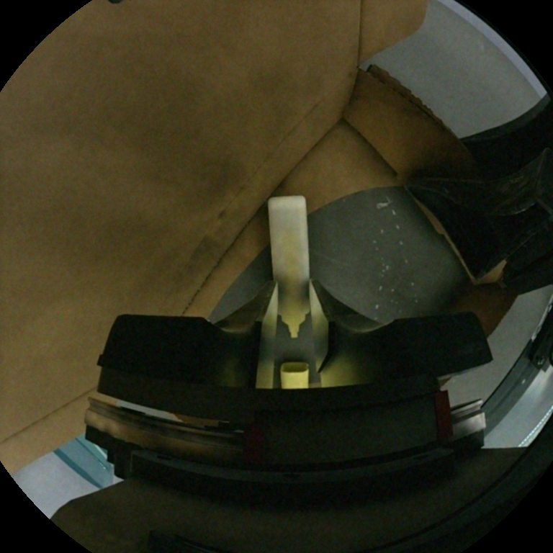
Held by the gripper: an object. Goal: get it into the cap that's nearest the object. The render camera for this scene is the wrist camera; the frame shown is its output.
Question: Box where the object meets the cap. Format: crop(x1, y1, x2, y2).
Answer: crop(230, 320, 350, 440)
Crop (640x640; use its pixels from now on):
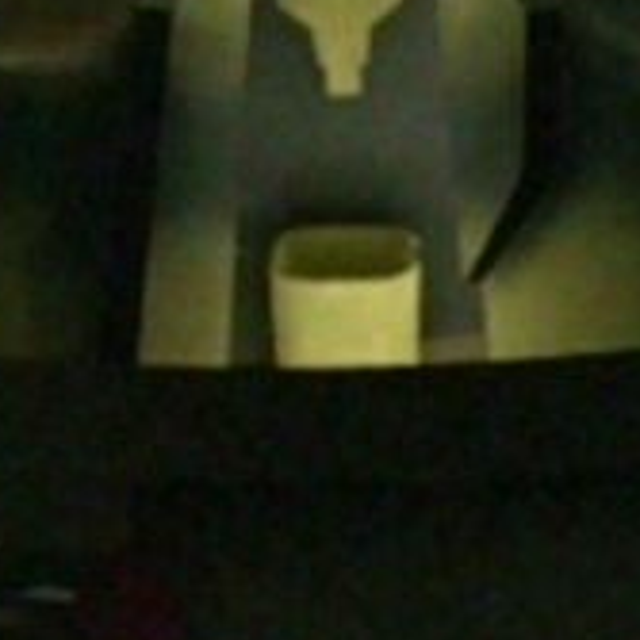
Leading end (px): (343,91)
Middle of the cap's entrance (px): (344,252)
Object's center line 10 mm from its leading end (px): (341,31)
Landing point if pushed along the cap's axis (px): (348,286)

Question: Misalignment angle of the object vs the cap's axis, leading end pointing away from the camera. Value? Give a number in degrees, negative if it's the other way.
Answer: 5

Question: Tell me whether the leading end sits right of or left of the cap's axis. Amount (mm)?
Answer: 0 mm

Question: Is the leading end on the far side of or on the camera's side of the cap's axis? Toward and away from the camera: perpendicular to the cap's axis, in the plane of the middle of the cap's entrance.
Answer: Camera's side
